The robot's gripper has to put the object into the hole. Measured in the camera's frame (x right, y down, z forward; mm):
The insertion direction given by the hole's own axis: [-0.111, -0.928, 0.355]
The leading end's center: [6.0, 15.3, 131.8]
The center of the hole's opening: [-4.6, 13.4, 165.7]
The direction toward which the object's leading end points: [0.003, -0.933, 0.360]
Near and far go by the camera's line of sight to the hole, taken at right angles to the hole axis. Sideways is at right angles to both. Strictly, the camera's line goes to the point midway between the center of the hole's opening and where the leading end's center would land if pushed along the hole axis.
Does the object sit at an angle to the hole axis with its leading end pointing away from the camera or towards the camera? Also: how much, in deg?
0°
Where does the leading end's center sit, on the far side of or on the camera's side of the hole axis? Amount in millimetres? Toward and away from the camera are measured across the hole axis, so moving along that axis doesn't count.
31 mm to the camera's side
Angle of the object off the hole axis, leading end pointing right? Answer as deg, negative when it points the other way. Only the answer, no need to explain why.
7
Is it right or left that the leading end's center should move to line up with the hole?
left
